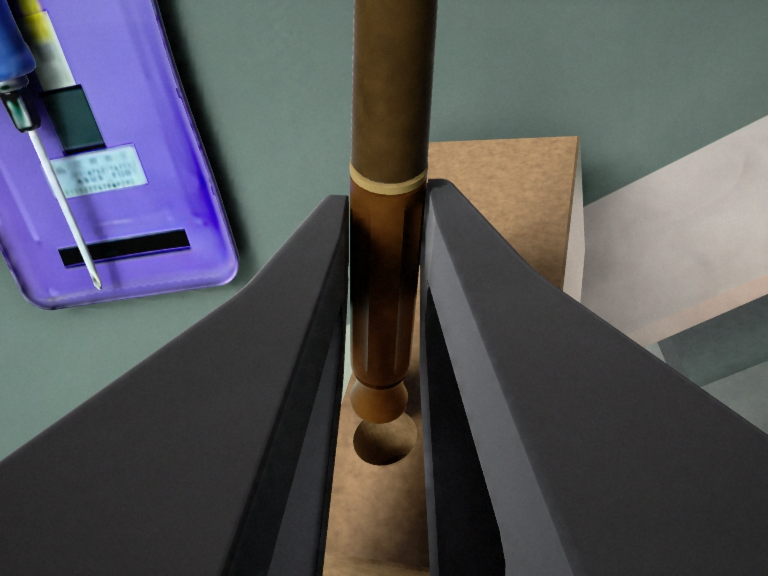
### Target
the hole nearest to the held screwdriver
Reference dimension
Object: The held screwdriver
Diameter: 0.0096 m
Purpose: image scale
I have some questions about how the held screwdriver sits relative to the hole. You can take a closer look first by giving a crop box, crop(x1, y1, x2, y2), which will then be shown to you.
crop(180, 210, 520, 550)
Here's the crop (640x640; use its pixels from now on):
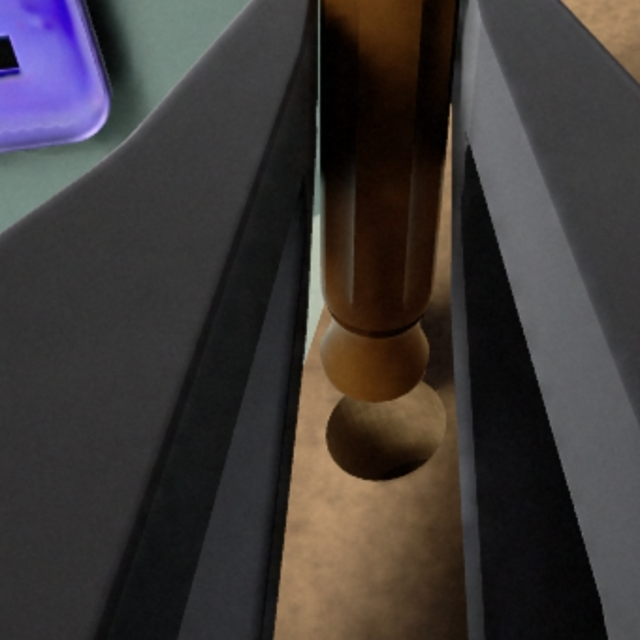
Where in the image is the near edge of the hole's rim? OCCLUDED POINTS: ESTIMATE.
(404, 475)
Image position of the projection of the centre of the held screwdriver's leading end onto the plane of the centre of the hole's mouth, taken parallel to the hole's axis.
(388, 397)
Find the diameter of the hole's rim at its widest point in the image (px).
124
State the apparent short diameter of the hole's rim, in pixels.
102
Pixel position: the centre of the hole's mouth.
(385, 426)
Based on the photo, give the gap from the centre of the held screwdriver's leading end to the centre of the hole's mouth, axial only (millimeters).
6
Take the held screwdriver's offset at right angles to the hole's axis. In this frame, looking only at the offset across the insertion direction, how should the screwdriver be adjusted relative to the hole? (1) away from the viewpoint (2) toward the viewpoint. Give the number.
2
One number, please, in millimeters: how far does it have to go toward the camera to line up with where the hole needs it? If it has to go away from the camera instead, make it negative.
+3 mm
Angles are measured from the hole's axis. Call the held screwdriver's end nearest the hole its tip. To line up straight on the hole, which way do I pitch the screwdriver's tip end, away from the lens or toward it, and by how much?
Toward the lens, 5°
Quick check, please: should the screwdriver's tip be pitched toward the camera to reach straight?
Yes
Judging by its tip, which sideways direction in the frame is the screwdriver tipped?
Left
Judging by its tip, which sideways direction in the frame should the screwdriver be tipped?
Right
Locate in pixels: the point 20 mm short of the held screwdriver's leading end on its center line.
(380, 209)
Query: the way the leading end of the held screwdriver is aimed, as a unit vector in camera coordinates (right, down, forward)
[-0.03, 0.70, 0.71]
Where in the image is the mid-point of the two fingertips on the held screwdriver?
(387, 26)
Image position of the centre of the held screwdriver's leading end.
(374, 360)
